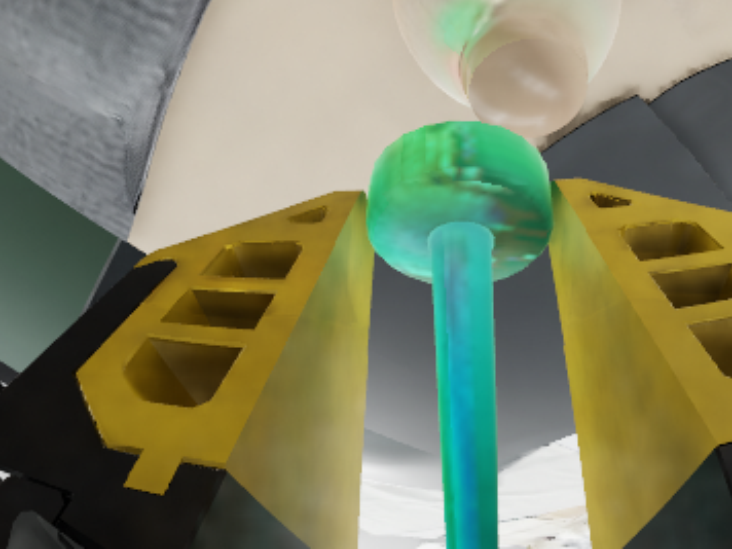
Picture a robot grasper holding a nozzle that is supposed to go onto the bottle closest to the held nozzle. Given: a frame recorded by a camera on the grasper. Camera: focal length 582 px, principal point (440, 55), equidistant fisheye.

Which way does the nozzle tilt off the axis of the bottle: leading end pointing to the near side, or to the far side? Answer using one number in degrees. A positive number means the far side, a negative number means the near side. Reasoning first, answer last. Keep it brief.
If it were straight, the nozzle would be seen about 43° from end-on
It's seen about 47° from end-on
Its back end leans 47 - 43 = 4° to the far side, so its leading end points to the near side
Final answer: -4
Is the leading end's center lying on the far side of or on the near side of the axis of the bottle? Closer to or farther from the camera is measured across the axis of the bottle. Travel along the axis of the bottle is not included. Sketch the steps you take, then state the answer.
Leading end at (459, 184), bottle at (528, 91)
Gap along the axis ≈ 19.4 mm
Pushed straight on, it lands at (458, 119)
Its miss has a component of 20.1 px to the far side
Scale that way ≈ 4.0 px/mm
Offset = 20.1 / 4.0 = 5.0 mm
Final answer: Far side
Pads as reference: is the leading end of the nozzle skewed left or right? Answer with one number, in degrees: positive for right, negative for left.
1
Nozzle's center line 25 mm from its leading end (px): (462, 304)
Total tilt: 4°
